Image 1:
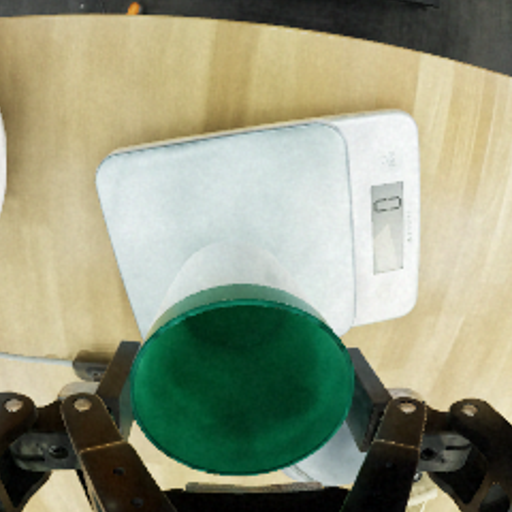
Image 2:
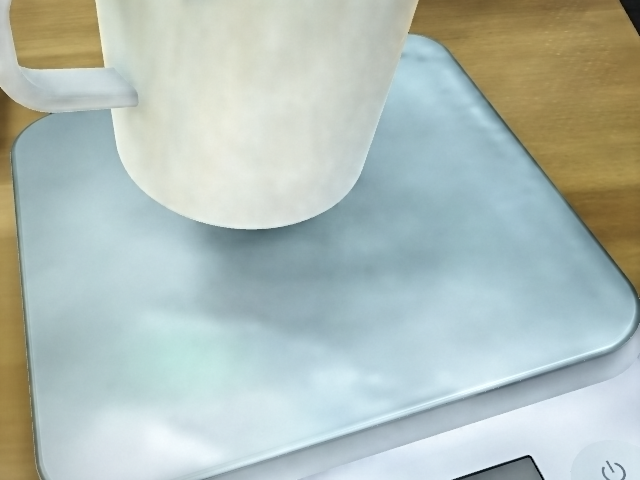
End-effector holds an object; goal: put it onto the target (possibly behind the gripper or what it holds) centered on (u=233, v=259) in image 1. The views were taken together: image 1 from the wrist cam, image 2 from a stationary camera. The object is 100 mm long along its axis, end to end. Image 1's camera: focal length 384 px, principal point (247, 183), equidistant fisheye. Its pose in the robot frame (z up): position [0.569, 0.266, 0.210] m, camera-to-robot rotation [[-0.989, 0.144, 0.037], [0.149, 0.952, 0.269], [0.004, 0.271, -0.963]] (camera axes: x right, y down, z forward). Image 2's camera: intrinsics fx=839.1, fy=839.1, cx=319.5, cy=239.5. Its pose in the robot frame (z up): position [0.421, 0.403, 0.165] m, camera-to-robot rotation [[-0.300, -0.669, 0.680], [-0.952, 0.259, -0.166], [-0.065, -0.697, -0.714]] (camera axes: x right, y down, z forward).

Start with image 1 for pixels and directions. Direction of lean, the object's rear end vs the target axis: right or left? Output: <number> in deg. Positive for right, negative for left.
3

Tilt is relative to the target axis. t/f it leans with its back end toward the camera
true

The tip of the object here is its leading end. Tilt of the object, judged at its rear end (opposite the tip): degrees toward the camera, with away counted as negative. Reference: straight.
11°

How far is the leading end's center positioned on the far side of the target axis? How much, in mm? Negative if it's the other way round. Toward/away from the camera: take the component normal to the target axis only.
9.1
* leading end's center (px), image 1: (232, 295)
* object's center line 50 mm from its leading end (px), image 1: (236, 335)
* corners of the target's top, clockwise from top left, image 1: (87, 158), (344, 118), (356, 336), (149, 360)
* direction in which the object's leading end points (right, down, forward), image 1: [-0.07, -0.08, 0.99]
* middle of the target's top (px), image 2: (286, 209)
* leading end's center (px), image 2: (242, 142)
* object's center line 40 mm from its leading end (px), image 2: (254, 9)
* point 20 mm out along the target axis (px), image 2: (279, 155)
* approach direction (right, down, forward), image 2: [0.07, 0.70, 0.71]
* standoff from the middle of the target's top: 26.3 mm
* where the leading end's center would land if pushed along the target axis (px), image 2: (254, 214)
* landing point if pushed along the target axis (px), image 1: (233, 272)

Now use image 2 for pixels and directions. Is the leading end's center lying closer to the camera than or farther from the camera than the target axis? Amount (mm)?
closer, 0.3 mm
